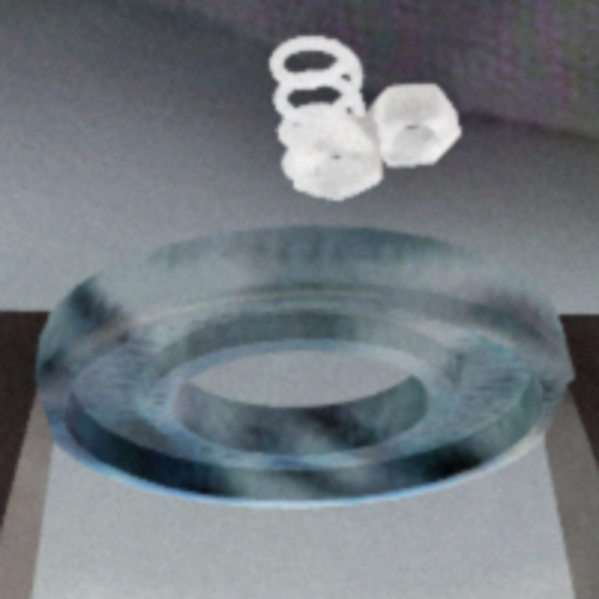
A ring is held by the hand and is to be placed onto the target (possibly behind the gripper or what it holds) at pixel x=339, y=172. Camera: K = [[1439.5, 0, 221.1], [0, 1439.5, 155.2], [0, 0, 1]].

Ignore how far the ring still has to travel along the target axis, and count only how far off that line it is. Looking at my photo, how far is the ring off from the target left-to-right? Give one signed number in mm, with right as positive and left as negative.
-6.2 mm
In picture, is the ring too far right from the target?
No
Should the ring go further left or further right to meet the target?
right
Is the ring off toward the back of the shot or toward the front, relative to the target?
Toward the front
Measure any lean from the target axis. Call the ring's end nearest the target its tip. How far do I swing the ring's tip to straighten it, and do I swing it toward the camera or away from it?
8°, away from the camera
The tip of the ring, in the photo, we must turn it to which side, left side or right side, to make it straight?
left
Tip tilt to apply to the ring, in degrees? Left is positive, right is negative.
+4°
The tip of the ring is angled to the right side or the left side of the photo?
It is angled to the right side.
